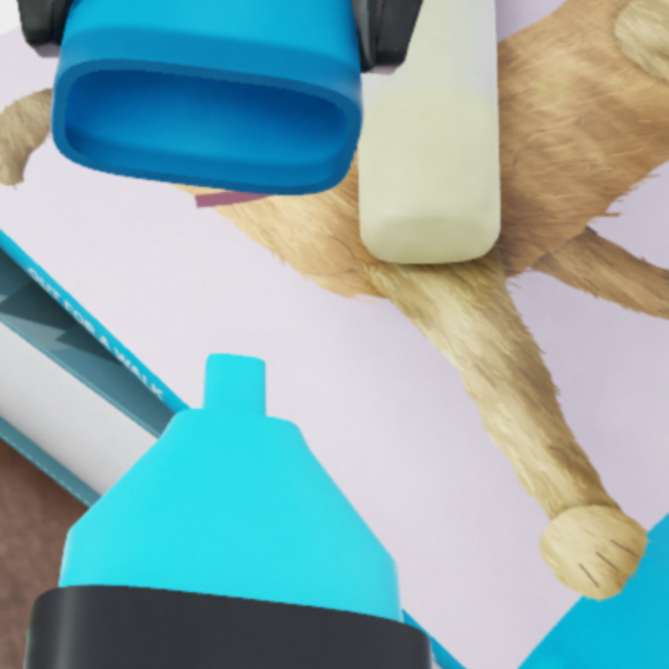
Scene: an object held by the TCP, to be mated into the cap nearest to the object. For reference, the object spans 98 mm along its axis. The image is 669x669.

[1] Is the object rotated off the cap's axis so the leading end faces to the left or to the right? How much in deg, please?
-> 0.4° left

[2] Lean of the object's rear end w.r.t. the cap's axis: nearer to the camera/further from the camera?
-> Further

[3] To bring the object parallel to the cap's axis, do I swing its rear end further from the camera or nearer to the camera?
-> Nearer

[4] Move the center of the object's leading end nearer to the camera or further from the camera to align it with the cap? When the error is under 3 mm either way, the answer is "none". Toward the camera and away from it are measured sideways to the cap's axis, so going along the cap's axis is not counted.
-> none

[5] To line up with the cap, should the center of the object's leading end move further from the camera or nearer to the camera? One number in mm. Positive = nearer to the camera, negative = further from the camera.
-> 0
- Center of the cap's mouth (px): [204, 129]
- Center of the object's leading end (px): [235, 355]
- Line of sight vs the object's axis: 51.3°
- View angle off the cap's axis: 41.2°
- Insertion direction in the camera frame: [0.07, -0.78, 0.62]
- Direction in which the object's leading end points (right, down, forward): [0.06, -0.80, 0.59]

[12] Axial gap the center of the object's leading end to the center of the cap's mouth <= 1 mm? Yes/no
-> No
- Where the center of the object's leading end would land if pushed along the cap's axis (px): [244, 134]
